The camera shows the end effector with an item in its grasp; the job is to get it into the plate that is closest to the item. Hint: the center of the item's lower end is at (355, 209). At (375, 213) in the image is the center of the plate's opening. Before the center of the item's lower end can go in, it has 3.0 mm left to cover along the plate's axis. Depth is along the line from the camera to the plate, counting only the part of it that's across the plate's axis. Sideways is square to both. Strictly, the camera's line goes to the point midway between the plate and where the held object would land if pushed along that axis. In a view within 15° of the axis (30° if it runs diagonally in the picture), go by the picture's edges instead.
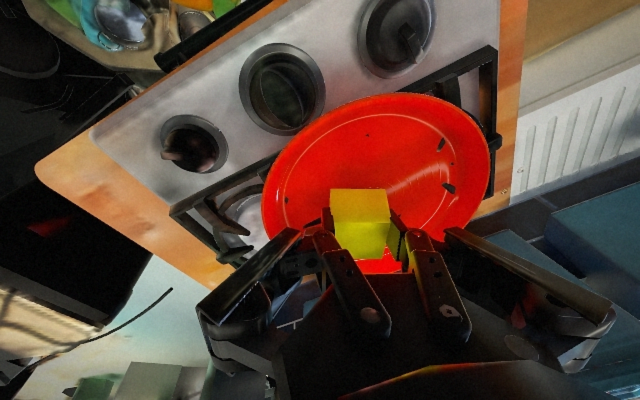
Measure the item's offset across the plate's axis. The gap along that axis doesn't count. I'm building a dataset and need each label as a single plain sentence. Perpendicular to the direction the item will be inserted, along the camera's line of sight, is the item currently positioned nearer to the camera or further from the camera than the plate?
It is positioned nearer to the camera.
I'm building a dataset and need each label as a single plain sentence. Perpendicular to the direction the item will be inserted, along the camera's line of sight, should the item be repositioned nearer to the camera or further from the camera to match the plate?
It should be repositioned further from the camera.
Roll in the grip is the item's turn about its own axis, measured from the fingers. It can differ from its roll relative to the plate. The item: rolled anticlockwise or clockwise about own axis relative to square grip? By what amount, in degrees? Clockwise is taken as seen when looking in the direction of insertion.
1° clockwise
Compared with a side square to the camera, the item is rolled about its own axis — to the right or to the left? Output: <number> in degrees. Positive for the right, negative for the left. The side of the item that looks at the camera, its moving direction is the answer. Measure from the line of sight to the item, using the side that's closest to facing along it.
14
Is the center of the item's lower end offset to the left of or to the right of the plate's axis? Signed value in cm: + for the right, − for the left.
-1.34
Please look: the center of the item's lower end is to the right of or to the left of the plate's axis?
Left
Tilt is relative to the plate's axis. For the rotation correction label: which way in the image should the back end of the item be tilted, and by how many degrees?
Right, 6°
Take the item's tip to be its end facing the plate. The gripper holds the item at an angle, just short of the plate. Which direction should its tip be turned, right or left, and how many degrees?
Left, 6 degrees
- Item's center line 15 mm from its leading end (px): (357, 222)
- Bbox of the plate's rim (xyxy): [264, 97, 487, 277]
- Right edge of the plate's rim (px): (487, 170)
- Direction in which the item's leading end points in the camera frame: [0.00, -0.62, 0.79]
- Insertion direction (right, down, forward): [-0.10, -0.60, 0.79]
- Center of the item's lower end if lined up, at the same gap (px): (376, 216)
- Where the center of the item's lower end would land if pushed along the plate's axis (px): (354, 206)
